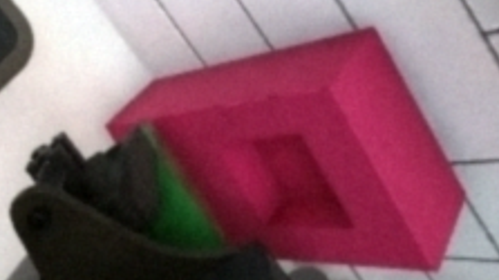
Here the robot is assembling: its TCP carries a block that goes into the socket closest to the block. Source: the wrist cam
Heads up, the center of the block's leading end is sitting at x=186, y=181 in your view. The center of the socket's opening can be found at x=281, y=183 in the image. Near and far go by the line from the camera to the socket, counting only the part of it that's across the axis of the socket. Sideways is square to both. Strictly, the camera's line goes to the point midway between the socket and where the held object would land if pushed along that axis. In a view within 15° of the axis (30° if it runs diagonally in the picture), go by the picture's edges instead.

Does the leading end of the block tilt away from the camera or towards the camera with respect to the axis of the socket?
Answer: towards

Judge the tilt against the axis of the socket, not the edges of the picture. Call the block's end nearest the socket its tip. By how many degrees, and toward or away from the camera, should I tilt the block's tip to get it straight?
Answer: 35 degrees, away from the camera.

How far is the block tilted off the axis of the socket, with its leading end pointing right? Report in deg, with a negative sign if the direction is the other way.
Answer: 14

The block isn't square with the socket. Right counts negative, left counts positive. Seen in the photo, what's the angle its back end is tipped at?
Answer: 14°

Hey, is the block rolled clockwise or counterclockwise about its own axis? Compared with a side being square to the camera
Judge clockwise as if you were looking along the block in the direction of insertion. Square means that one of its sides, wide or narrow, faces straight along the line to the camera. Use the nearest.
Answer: clockwise

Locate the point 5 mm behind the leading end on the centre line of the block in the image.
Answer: x=174, y=190

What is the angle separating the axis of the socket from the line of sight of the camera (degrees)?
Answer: 54 deg

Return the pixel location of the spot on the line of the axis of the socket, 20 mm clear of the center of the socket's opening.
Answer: x=251, y=226

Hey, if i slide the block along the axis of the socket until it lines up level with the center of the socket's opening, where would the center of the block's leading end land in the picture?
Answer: x=223, y=137

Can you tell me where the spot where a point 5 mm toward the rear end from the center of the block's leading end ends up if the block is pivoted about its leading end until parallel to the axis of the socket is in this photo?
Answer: x=177, y=191
